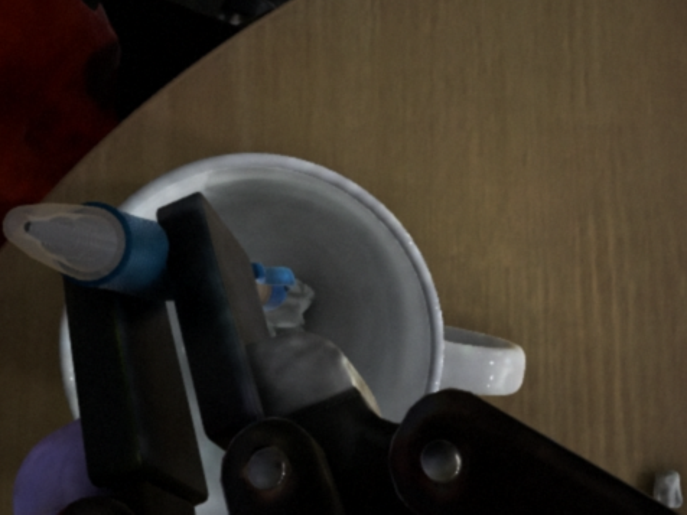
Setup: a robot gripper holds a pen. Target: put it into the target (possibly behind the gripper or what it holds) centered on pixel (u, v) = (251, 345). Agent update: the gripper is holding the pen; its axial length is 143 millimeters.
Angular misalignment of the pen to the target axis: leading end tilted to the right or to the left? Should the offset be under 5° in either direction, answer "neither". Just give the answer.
right
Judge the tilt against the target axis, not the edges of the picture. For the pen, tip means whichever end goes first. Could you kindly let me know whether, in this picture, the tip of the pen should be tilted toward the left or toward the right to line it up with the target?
The tip should be tilted toward the left.
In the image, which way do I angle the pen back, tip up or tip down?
Tip up
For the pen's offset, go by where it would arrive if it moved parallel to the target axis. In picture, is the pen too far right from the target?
Yes
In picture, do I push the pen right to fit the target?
No
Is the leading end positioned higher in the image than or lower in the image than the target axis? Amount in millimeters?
16.9 mm higher
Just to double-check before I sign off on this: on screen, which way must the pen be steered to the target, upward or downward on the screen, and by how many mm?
Downward, 16.9 mm
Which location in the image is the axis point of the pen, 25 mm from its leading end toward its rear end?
(261, 291)
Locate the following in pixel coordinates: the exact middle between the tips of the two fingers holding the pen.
(156, 252)
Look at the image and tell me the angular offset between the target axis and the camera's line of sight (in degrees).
9
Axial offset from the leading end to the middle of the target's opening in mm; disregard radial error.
Unclear from nearly end-on: probably 19 to 44 mm. A look from the side would settle it.
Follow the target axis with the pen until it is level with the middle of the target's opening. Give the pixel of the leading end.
(283, 290)
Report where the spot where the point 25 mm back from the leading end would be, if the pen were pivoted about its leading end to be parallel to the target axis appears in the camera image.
(275, 302)
